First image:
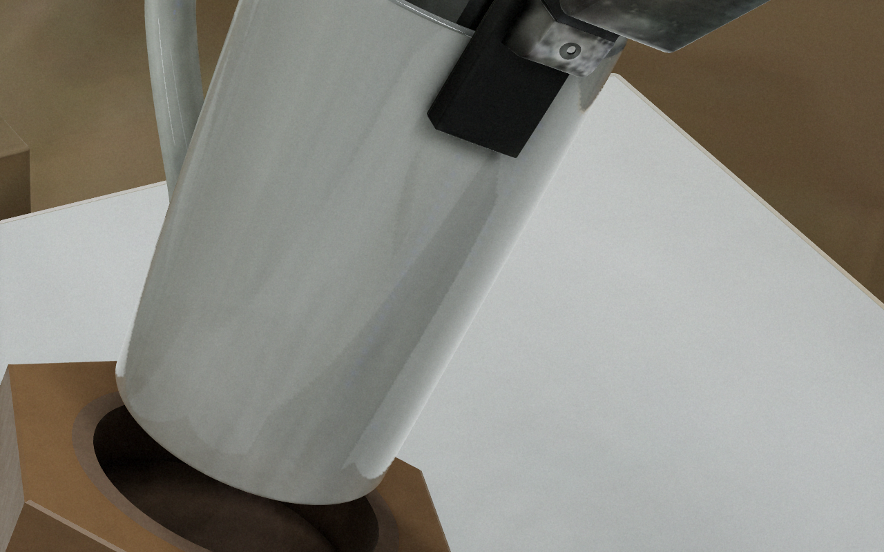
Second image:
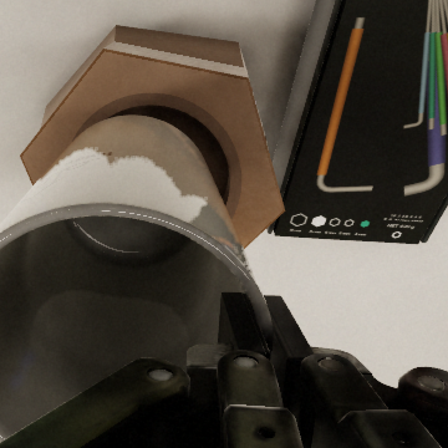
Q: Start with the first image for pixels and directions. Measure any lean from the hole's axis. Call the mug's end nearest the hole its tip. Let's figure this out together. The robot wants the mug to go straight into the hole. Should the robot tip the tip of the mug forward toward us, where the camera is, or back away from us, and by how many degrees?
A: Forward toward us, 3.4 degrees.
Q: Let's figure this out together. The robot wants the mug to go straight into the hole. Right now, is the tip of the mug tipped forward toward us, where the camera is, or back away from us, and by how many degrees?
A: Back away from us, 3.4 degrees.
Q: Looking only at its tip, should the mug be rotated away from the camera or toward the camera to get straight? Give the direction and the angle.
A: Toward the camera, 3.4°
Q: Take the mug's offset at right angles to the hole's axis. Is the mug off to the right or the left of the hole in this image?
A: The left
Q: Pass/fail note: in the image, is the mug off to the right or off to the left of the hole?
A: Off to the left
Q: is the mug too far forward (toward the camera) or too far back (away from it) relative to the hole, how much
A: too far back, 6.3 mm
